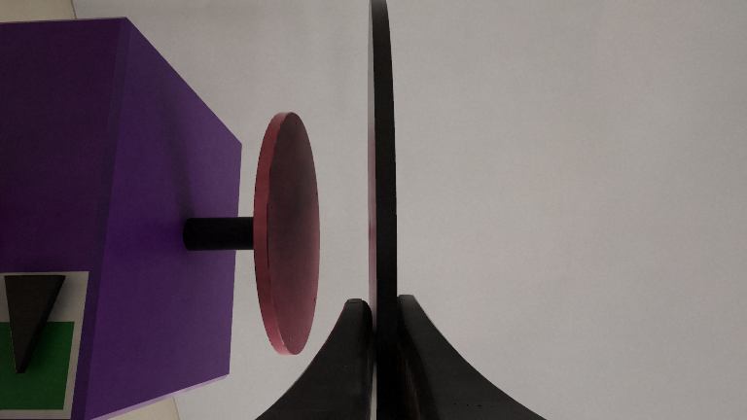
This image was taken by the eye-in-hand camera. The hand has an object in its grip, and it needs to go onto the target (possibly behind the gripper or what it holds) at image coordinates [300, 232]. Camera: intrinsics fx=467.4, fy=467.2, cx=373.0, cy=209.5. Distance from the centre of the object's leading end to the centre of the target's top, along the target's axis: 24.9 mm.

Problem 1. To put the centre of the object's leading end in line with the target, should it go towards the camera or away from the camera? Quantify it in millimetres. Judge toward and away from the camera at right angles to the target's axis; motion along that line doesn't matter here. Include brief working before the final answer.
Leading end at (370, 228), target at (300, 232)
Gap along the axis ≈ 24.9 mm
Pushed straight on, it lands at (300, 230)
Its miss has a component of 0.2 px towards the camera
Scale that way ≈ 0.59 px/mm
Offset = 0.2 / 0.59 = 0.3 mm
Answer: 0.3 mm away

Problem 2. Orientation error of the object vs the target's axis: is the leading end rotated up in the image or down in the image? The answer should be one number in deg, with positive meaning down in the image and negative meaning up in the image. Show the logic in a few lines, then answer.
Leading end at (370, 228)
10 mm back along its center line: (398, 228)
If it were straight, that would be at (398, 228)
The difference has a component of 0.3 px down in the image
At about 2.84 px/mm, that's 0.3 / 2.84 = 0.1 mm
Its tail end leans asin(0.1 / 10) = 1° that way, so its leading end points up in the image
Answer: -1

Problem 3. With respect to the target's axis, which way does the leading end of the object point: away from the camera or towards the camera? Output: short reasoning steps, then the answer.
If it were straight, the object would be seen about 87° from end-on
It's seen about 91° from end-on
Its tail end leans 91 - 87 = 4° away from the camera, so its leading end points towards the camera
Answer: Towards

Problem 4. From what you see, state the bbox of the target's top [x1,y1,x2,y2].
[267, 112, 320, 356]

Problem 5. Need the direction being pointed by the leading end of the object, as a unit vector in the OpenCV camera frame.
[-1.00, 0.01, -0.02]

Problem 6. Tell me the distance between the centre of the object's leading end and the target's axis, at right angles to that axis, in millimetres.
0.7
